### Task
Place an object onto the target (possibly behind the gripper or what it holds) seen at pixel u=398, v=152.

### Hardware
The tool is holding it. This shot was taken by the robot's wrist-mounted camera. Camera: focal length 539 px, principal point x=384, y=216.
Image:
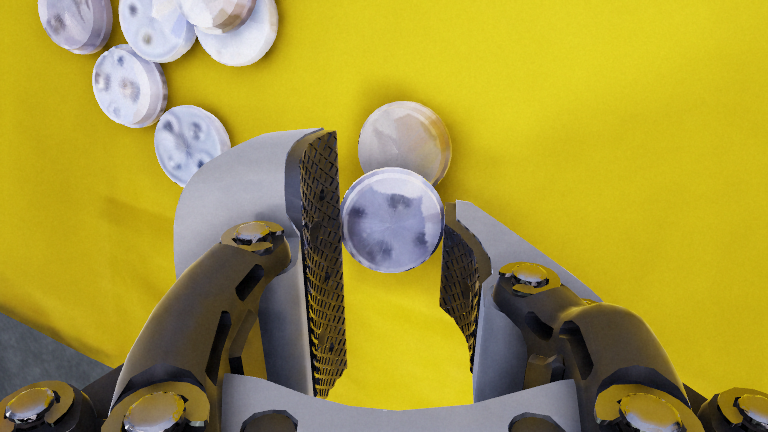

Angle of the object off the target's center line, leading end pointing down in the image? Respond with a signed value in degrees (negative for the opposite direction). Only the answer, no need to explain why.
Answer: 3
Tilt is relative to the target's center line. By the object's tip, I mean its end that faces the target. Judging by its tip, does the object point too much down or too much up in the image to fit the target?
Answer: down
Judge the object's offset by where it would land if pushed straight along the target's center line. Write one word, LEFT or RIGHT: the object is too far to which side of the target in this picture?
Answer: RIGHT
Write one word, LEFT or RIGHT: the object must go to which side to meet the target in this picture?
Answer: LEFT
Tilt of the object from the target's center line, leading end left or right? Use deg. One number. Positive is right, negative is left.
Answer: -22
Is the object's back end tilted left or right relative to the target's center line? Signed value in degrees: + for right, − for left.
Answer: 22
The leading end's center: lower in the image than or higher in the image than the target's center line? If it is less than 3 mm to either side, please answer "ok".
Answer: Lower
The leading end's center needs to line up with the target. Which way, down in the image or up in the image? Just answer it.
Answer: Up
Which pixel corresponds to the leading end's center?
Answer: x=391, y=219
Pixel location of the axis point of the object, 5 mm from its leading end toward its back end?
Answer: x=392, y=224
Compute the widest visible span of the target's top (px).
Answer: 89
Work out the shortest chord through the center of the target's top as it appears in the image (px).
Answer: 81
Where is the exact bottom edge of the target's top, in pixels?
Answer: x=397, y=195
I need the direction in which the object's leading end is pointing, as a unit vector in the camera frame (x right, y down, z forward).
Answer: [-0.02, -0.23, 0.97]
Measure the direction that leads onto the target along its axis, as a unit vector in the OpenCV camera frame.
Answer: [0.35, -0.26, 0.90]
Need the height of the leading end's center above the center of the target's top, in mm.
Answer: 13
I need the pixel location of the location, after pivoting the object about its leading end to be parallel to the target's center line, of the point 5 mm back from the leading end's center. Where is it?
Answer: x=384, y=224
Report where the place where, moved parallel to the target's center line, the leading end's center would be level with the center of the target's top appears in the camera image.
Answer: x=407, y=206
